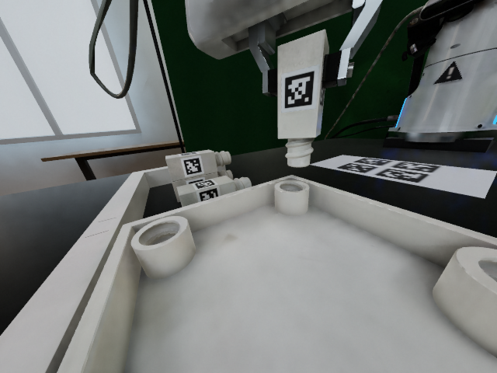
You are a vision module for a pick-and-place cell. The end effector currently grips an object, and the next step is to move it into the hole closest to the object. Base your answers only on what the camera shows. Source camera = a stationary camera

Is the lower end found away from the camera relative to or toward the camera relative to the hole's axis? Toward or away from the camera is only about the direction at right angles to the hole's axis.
Away
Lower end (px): (298, 164)
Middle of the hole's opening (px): (292, 186)
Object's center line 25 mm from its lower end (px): (299, 137)
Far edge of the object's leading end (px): (298, 162)
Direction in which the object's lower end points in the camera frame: [0.08, 0.92, 0.38]
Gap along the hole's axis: 18.9 mm
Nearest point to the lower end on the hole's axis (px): (292, 167)
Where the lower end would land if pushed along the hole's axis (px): (297, 183)
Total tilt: 0°
